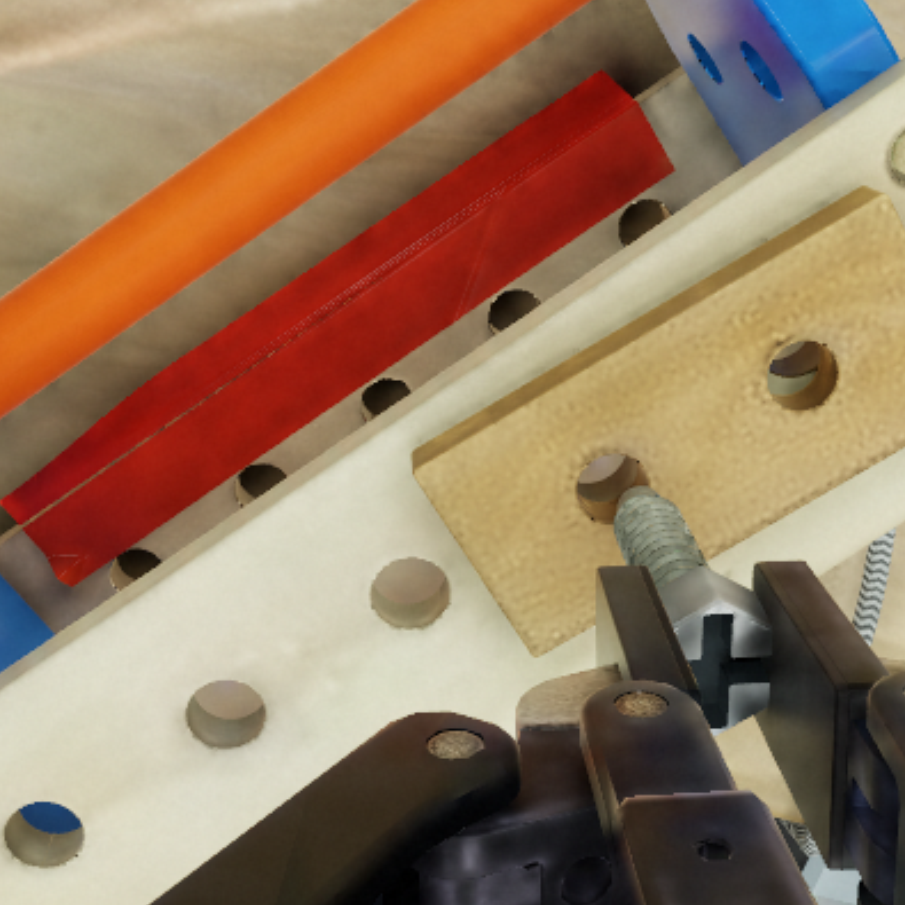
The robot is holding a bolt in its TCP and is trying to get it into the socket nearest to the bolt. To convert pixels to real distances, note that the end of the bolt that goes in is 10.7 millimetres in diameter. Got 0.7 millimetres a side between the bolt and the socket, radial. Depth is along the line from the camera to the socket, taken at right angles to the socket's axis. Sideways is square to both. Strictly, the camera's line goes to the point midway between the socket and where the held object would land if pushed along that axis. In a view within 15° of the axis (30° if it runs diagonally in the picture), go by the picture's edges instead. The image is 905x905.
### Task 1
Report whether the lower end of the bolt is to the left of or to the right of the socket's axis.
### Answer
right
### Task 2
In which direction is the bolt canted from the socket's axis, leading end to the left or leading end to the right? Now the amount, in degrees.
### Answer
2 degrees right
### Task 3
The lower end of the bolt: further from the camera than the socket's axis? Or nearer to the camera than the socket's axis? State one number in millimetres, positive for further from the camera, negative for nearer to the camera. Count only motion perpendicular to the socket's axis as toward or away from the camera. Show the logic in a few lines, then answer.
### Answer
Leading end at (638, 505), socket at (612, 489)
Gap along the axis ≈ 5.4 mm
Pushed straight in, it lands at (631, 492)
Its miss has a component of 11.7 px further from the camera
Scale that way ≈ 5.46 px/mm
Offset = 11.7 / 5.46 = 2.1 mm
Final answer: 2.1
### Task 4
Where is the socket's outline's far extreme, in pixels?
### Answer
(628, 518)
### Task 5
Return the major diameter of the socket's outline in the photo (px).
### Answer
73
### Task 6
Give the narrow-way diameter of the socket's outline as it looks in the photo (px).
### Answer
66
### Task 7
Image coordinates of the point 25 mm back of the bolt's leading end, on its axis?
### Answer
(671, 575)
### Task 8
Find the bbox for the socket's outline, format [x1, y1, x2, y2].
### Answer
[577, 454, 648, 522]
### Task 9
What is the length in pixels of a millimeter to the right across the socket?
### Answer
6.0
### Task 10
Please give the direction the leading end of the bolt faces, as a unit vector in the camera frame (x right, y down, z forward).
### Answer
[-0.08, -0.30, 0.95]
